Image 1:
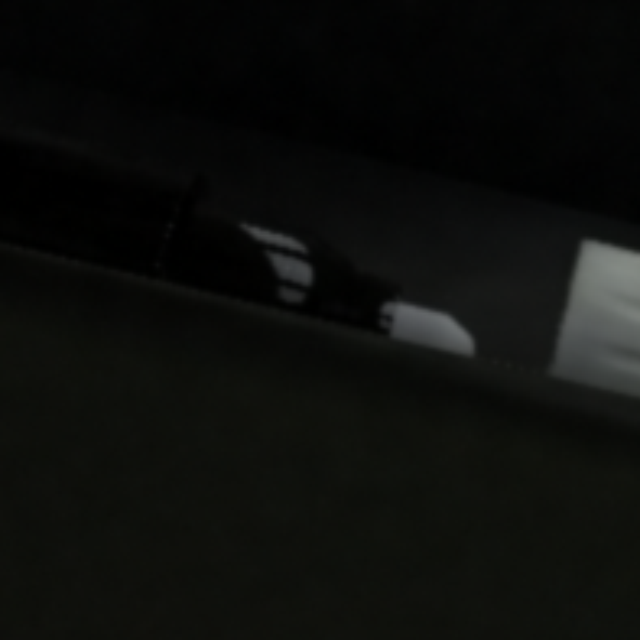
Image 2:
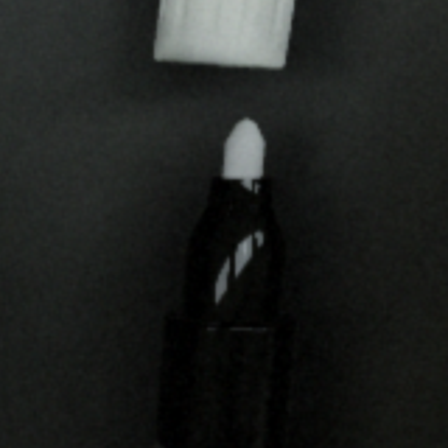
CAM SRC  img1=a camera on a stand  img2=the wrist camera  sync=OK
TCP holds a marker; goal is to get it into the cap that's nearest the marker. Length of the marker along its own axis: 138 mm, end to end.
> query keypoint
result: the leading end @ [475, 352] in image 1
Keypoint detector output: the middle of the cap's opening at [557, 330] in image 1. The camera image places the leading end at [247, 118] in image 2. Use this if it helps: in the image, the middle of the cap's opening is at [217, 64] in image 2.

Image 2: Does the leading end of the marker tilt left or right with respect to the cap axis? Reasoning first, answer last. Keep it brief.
Leading end at [247, 118]
30 mm back along its center line: [224, 393]
If it were straight, that would be at [206, 390]
The difference has a component of 17.6 px right
At about 8.76 px/mm, that's 17.6 / 8.76 = 2.0 mm
Its rear end leans asin(2.0 / 30) = 4° that way, so its leading end points left
Final answer: Left
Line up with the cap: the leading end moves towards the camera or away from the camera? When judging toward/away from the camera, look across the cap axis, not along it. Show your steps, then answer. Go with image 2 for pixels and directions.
Image 2: leading end at [247, 118], cap at [217, 64]
Image 1: leading end at [475, 352], cap at [557, 330]
Let g be the gap along the axis, d the offset away from image 2's camera, and s the offset to the right in image 2
s ≈ 3.8 mm
In image 2 it looks 5.2 mm out along the axis: 1.0 g - 0.02 d = 5.2
In image 1 it looks 2.9 mm across the axis (down is positive): 0.96 d + 0.27 s = 2.9
Solving: g = 5.2 mm, d = 2.0 mm
Final answer: Towards
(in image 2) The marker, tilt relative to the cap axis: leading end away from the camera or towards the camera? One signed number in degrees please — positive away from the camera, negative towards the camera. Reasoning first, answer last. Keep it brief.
Leading end at [247, 118]
30 mm back along its center line: [224, 393]
If it were straight, that would be at [206, 390]
The difference has a component of 1.6 px towards the camera
At about 2.06 px/mm, that's 1.6 / 2.06 = 0.8 mm
Its rear end leans asin(0.8 / 30) = 2° that way, so its leading end points away from the camera
Final answer: +2
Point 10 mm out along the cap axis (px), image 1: [422, 297]
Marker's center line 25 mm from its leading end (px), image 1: [124, 264]
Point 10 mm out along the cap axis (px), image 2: [204, 163]
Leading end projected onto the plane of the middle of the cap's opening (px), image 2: [254, 66]
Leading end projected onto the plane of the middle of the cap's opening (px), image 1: [548, 370]
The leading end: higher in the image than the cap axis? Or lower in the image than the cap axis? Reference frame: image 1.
Lower
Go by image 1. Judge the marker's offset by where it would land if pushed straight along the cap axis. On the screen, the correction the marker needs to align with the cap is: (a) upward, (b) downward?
(a) upward
